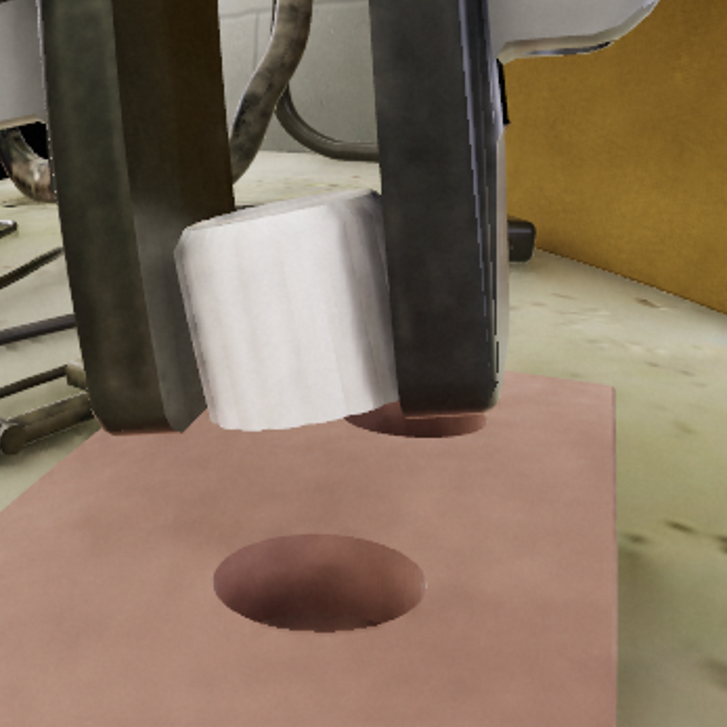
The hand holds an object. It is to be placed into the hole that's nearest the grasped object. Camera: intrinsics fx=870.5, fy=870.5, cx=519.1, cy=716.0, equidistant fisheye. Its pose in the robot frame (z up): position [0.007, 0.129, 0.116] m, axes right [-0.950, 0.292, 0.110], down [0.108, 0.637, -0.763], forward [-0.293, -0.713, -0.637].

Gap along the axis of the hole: 18 mm

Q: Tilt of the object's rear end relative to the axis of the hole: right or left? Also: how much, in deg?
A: 11.8 degrees left

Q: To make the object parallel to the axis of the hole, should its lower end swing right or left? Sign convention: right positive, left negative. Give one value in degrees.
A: -11.8

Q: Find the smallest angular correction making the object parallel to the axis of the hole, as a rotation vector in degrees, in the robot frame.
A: [-3, -12, 0]
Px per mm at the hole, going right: 10.6
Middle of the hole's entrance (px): x=318, y=578
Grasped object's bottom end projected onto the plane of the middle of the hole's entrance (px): x=318, y=580

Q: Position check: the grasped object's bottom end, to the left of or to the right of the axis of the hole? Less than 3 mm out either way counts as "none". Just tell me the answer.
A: none
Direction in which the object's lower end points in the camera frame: [0.10, 0.76, 0.64]

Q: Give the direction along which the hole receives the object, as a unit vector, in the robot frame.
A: [0.00, 0.00, -1.00]

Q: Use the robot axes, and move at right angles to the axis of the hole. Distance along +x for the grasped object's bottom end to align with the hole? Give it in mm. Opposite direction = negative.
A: 0
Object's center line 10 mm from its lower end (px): x=294, y=278
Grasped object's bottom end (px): x=317, y=392
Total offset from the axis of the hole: 0 mm
